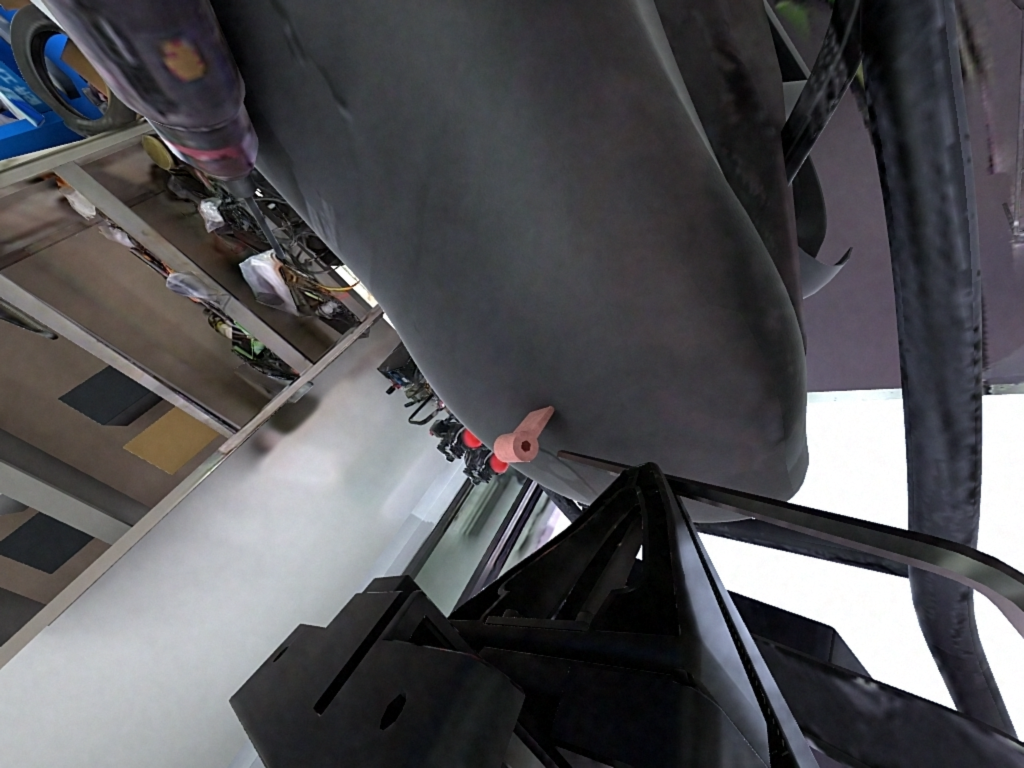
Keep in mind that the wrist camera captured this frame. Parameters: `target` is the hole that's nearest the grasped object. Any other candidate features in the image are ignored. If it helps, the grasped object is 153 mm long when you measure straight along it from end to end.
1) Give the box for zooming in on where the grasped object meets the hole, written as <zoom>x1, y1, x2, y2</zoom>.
<zoom>500, 400, 610, 510</zoom>
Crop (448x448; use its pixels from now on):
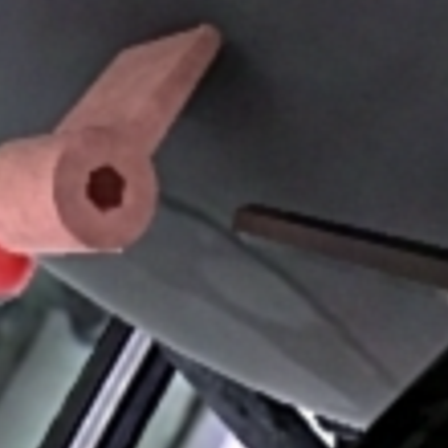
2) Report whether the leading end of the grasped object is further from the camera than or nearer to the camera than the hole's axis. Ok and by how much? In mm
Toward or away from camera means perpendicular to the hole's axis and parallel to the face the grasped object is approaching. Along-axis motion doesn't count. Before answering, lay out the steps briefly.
Leading end at x=248, y=222, hole at x=105, y=188
Gap along the axis ≈ 1.7 mm
Pushed straight in, it lands at x=241, y=222
Its miss has a component of 132.1 px further from the camera
Scale that way ≈ 5.99 px/mm
Offset = 132.1 / 5.99 = 22.1 mm
Answer: Further, 22.1 mm
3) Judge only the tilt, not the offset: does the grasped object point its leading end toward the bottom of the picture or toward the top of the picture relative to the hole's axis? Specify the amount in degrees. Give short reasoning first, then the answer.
Leading end at x=248, y=222
30 mm back along its center line: x=351, y=250
If it were straight, that would be at x=398, y=215
The difference has a component of 30.8 px toward the bottom of the picture
At about 8.51 px/mm, that's 30.8 / 8.51 = 3.6 mm
Its rear end leans asin(3.6 / 30) = 7° that way, so its leading end points toward the top of the picture
Answer: Up, 7°
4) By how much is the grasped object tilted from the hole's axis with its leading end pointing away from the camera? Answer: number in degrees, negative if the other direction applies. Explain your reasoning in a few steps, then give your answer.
Leading end at x=248, y=222
30 mm back along its center line: x=351, y=250
If it were straight, that would be at x=398, y=215
The difference has a component of 44.3 px nearer to the camera
At about 6.27 px/mm, that's 44.3 / 6.27 = 7.1 mm
Its rear end leans asin(7.1 / 30) = 14° that way, so its leading end points further from the camera
Answer: 14
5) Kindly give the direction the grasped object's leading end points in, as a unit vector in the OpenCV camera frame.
[-0.27, 0.09, 0.96]
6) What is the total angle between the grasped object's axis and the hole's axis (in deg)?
15°
